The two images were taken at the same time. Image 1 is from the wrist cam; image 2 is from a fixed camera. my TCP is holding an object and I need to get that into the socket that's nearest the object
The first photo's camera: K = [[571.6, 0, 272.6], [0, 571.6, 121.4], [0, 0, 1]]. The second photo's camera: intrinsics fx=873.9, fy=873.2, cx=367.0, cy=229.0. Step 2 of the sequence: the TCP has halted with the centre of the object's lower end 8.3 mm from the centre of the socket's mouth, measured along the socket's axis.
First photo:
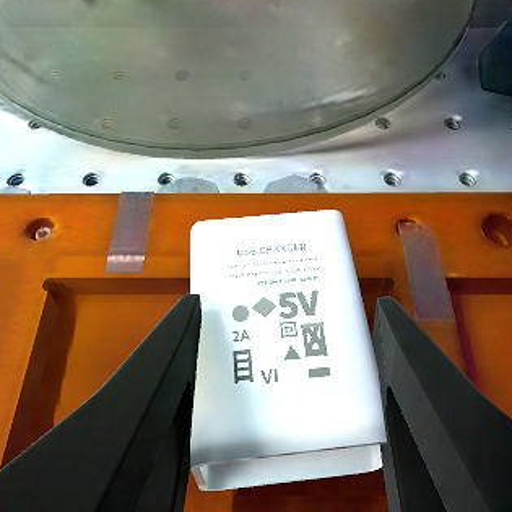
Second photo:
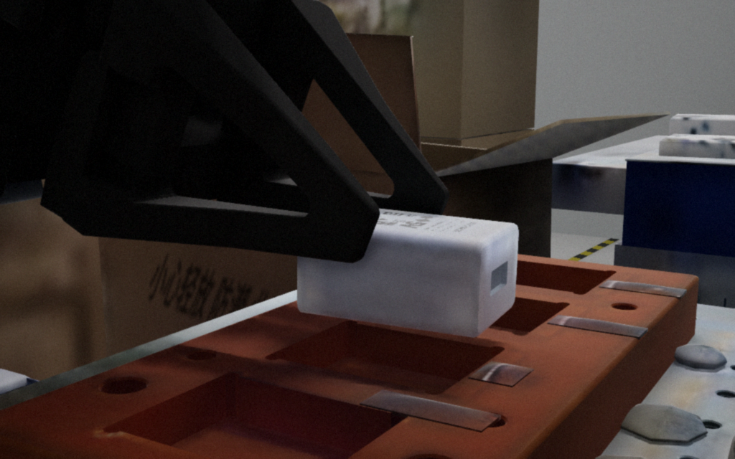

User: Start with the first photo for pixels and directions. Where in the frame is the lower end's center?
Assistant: (277, 359)

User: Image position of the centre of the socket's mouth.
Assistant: (323, 373)

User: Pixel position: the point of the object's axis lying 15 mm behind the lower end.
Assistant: (278, 332)

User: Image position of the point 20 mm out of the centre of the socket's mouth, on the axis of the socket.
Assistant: (330, 341)

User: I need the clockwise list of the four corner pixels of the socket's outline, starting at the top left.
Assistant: (242, 276), (393, 276), (426, 497), (234, 497)

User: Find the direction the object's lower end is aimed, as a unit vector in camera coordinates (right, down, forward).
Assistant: [-0.01, 0.66, 0.75]

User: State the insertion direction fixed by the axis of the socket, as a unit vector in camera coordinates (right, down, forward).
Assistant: [0.00, 0.66, 0.75]

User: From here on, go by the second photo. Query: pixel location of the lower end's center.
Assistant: (409, 310)

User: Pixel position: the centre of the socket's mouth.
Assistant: (387, 352)

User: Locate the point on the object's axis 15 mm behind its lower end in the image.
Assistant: (410, 252)

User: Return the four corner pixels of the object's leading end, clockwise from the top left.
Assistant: (298, 315), (356, 285), (515, 306), (475, 341)

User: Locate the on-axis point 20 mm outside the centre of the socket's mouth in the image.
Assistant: (388, 273)

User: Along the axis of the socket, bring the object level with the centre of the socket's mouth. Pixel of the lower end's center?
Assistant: (409, 342)

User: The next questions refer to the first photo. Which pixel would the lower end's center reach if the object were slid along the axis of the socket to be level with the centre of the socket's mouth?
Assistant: (277, 371)

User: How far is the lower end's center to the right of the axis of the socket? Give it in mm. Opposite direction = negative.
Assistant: -10.3

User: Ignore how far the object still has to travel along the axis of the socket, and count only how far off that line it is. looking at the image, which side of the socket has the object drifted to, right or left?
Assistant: left

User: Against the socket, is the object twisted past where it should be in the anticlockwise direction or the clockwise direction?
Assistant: anticlockwise

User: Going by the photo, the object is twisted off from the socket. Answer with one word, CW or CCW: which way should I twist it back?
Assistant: CW

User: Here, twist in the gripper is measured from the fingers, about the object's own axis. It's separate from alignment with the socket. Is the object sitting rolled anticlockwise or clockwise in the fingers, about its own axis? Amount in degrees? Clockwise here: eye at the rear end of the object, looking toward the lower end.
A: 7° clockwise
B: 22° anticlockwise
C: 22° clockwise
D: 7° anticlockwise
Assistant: D
